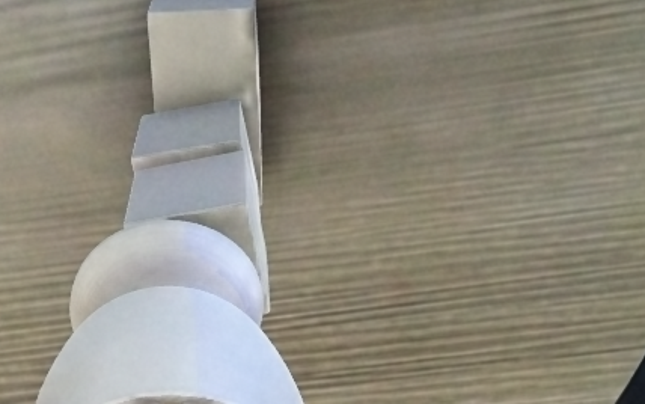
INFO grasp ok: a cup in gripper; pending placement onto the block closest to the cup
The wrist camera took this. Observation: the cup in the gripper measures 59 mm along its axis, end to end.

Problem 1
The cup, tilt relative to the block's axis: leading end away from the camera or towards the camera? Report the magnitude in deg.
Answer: 0°

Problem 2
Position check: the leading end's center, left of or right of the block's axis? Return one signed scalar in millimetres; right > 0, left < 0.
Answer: -6.3

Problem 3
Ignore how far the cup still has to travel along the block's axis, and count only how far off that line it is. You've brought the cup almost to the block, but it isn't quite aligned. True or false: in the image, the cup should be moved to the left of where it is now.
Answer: False

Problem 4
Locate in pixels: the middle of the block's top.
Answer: (197, 272)

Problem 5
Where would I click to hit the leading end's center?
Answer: (166, 303)

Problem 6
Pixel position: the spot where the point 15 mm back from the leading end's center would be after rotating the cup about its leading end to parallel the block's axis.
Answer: (162, 348)

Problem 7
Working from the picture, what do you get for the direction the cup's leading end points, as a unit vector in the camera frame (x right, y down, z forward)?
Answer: [0.00, -0.31, 0.95]

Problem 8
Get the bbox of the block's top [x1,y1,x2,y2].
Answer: [120, 204, 272, 336]

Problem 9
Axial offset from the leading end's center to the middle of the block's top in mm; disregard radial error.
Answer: 15.7 mm

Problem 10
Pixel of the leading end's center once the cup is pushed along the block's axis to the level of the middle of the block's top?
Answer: (170, 263)

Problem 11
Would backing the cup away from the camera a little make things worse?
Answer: No

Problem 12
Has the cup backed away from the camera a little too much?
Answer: No

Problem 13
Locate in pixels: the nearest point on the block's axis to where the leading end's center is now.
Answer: (195, 312)

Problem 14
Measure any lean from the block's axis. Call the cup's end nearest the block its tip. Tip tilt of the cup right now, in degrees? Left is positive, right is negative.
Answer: +4°

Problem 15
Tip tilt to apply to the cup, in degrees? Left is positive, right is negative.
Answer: -4°

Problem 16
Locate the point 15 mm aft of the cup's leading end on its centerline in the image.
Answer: (167, 347)
